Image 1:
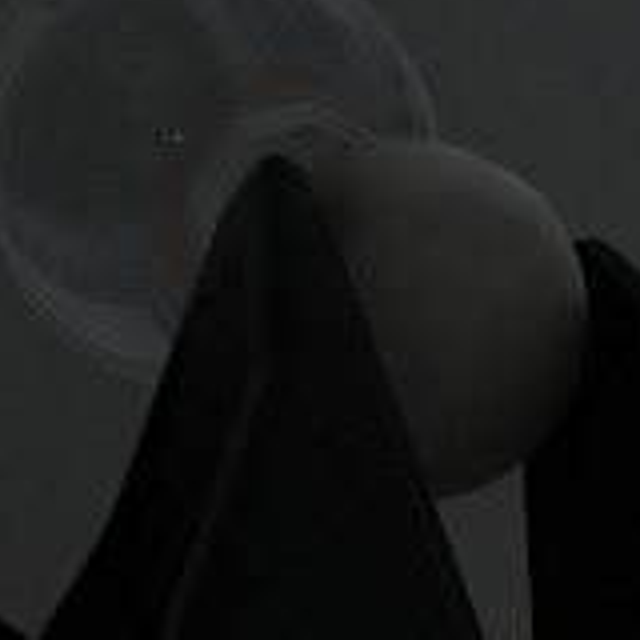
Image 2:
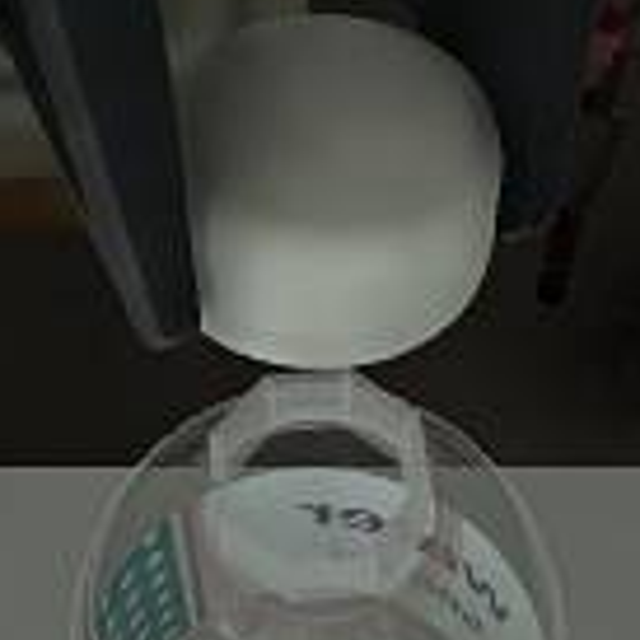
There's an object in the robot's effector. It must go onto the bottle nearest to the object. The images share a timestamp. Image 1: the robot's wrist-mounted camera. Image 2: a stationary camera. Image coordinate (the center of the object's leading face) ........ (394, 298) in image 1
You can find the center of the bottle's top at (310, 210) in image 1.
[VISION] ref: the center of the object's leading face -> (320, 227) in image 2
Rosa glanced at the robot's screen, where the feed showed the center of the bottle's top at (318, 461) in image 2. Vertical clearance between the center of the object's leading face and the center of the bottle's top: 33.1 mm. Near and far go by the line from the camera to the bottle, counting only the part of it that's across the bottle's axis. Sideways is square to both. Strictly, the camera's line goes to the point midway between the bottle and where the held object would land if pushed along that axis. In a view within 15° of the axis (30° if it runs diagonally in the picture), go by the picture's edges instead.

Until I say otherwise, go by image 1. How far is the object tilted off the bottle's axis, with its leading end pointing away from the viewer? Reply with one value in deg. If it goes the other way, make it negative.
1
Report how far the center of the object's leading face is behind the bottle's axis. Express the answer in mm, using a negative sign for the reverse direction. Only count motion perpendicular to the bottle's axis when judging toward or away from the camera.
-0.1
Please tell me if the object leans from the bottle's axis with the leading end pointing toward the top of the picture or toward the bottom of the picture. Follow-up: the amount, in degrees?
Up, 1°
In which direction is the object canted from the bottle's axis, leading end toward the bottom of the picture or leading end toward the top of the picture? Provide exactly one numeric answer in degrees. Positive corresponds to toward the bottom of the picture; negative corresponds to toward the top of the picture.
-1
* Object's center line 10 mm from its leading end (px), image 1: (432, 325)
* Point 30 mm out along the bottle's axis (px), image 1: (401, 257)
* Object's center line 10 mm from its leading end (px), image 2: (325, 144)
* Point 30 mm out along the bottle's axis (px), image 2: (323, 282)
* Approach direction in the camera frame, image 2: [-0.20, 0.49, 0.85]
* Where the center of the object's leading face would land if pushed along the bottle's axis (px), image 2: (314, 432)
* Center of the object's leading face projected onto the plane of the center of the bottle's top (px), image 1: (294, 236)
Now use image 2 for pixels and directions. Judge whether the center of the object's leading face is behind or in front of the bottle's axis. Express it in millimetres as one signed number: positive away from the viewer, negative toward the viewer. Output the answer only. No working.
3.4
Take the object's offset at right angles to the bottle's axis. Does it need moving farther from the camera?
No.
